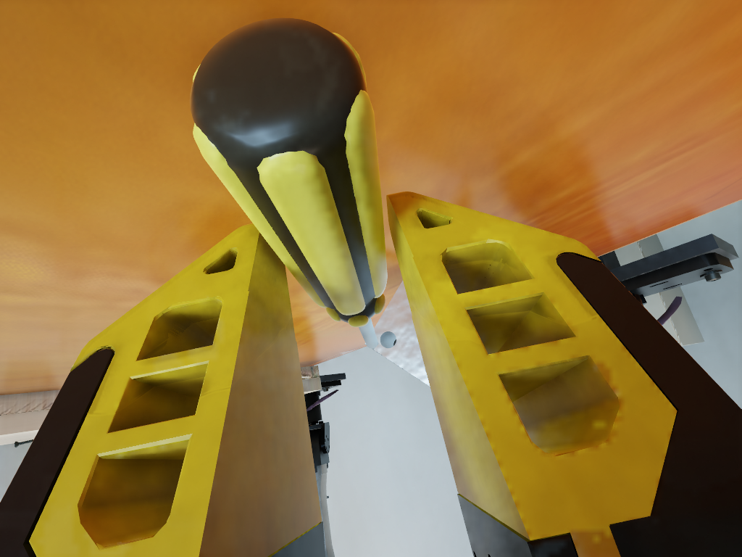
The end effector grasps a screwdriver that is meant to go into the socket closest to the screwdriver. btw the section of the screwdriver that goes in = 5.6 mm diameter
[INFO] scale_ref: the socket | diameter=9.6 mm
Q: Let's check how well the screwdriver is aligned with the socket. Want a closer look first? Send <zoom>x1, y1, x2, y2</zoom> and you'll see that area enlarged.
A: <zoom>320, 320, 420, 420</zoom>
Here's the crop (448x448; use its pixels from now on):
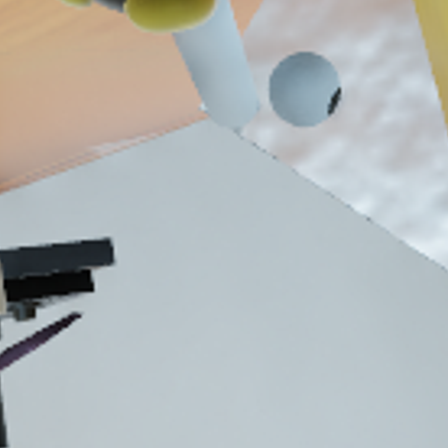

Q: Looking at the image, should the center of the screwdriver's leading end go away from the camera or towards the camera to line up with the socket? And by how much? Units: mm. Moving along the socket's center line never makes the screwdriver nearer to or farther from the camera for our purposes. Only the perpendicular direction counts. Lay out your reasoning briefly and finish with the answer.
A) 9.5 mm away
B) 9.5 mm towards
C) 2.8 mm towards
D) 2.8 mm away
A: Leading end at (240, 124), socket at (304, 89)
Gap along the axis ≈ 29.7 mm
Pushed straight in, it lands at (307, 145)
Its miss has a component of 21.6 px towards the camera
Scale that way ≈ 7.61 px/mm
Offset = 21.6 / 7.61 = 2.8 mm
Answer: D

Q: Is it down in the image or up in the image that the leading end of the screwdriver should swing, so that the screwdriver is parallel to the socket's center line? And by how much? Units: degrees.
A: 9° up

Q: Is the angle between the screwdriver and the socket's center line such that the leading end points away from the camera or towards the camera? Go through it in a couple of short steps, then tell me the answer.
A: Leading end at (240, 124)
50 mm back along its center line: (199, 17)
If it were straight, that would be at (71, 73)
The difference has a component of 95.1 px towards the camera
At about 10.94 px/mm, that's 95.1 / 10.94 = 8.7 mm
Its tail end leans asin(8.7 / 50) = 10° that way, so its leading end points away from the camera
Answer: away
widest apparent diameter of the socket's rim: 76 px
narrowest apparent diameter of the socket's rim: 72 px
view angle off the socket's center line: 16°
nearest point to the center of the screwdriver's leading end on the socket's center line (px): (237, 61)
